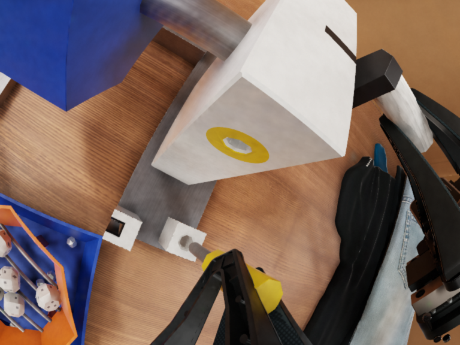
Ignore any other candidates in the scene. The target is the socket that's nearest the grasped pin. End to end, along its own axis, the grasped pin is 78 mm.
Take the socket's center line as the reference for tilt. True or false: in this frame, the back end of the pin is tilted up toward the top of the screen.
False

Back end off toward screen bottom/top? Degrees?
Toward screen bottom, 5°

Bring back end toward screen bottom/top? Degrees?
Toward screen top, 5°

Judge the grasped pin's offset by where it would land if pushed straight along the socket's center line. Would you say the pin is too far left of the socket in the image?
Yes

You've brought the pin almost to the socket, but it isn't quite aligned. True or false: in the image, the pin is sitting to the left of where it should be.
True

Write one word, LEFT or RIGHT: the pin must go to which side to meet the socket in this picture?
RIGHT

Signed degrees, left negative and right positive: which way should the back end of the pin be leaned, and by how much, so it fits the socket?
-4°

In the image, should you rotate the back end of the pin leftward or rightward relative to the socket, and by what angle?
Leftward, 4°
